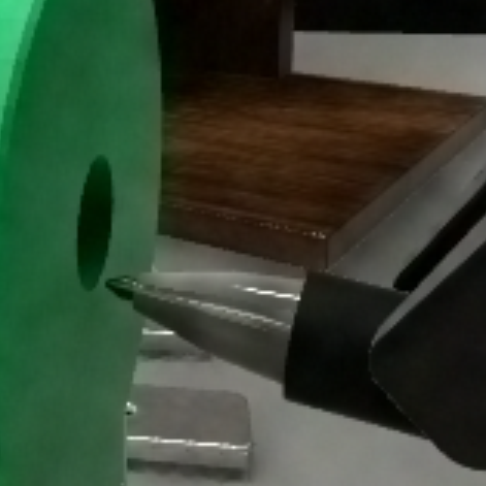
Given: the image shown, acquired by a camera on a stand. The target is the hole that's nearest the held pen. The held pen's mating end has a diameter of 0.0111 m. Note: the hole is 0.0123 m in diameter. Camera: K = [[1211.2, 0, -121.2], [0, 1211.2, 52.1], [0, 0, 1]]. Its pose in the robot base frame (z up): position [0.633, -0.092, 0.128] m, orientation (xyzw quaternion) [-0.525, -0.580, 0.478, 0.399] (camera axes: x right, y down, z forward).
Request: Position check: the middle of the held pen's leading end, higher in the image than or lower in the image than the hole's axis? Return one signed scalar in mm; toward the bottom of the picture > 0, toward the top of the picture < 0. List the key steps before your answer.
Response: Leading end at (106, 282), hole at (95, 222)
Gap along the axis ≈ 1.1 mm
Pushed straight in, it lands at (94, 281)
Its miss has a component of 57.9 px toward the bottom of the picture
Scale that way ≈ 11.24 px/mm
Offset = 57.9 / 11.24 = 5.2 mm
=> 5.2

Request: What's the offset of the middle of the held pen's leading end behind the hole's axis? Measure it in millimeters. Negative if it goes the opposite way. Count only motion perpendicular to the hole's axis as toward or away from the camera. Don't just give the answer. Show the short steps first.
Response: Leading end at (106, 282), hole at (95, 222)
Gap along the axis ≈ 1.1 mm
Pushed straight in, it lands at (94, 281)
Its miss has a component of 4.7 px away from the viewer
Scale that way ≈ 2.73 px/mm
Offset = 4.7 / 2.73 = 1.7 mm
=> 1.7

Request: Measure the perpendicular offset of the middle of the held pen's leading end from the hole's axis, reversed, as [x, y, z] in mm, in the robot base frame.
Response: [-0.4, 0.1, 5.4]

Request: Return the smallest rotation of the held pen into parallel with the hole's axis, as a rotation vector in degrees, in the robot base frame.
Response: [5, -2, 4]

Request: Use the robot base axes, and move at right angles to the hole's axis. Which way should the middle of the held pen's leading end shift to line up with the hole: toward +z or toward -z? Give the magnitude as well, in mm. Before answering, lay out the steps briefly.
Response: Move toward the bottom of the picture ≈ -5.1 mm, along [0.37, -0.12, -0.92]
Move away from the viewer ≈ -1.7 mm, along [-0.88, 0.28, -0.39]
z: -5.1 × -0.92 + -1.7 × -0.39 = 5.4 mm
=> +z, 5.4 mm

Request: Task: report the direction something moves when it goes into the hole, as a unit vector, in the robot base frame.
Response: [-0.30, -0.95, 0.00]

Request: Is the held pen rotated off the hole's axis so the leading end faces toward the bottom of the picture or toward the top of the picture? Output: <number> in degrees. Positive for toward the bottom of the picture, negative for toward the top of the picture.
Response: -7

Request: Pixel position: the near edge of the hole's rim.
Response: (78, 219)

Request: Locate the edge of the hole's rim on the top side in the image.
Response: (103, 154)

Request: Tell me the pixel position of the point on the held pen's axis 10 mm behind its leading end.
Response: (217, 312)

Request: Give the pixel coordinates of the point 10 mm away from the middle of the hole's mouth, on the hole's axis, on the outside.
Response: (209, 236)

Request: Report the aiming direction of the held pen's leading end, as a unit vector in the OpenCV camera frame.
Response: [-0.87, -0.17, 0.46]

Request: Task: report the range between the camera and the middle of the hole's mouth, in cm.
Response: 11.1 cm

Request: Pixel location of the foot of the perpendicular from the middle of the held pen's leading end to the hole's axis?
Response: (107, 224)
